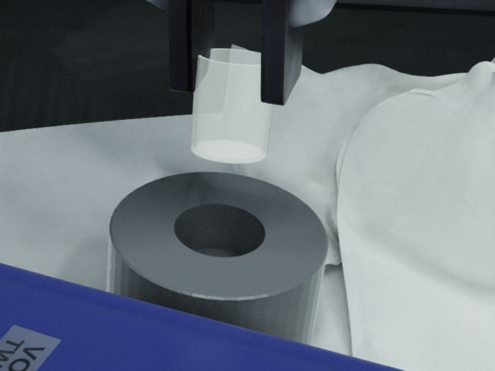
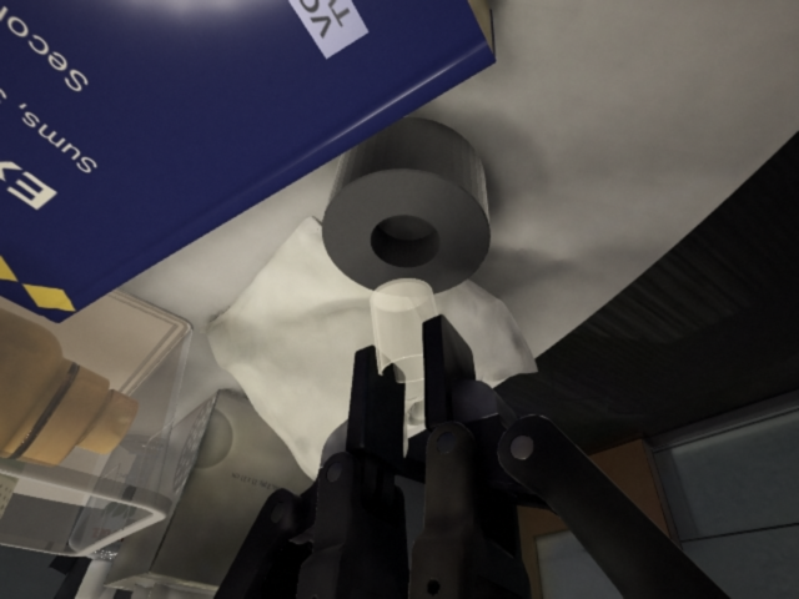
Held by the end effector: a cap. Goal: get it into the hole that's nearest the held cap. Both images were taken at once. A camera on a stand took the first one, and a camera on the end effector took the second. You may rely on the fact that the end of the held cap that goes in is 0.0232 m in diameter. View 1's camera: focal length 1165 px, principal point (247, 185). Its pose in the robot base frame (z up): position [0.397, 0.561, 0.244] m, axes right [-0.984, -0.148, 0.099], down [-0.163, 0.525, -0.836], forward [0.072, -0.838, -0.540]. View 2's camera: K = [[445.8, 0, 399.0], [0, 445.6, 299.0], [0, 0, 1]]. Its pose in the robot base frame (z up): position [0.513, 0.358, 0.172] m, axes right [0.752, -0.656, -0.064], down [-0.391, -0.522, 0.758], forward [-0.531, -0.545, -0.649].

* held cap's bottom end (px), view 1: (228, 153)
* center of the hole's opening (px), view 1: (219, 229)
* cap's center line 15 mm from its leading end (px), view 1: (233, 103)
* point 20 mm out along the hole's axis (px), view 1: (225, 174)
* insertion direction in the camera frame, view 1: [-0.10, 0.84, 0.54]
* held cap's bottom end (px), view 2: (400, 294)
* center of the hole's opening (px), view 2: (405, 242)
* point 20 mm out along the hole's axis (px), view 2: (402, 279)
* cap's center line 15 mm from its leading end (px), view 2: (407, 331)
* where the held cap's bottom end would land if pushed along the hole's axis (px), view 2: (405, 243)
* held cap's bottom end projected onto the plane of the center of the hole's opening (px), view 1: (220, 229)
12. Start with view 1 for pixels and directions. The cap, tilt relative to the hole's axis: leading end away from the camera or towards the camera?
towards
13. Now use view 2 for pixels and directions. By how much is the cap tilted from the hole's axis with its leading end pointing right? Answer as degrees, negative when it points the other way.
-13
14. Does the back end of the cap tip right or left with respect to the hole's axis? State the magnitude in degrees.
13° right
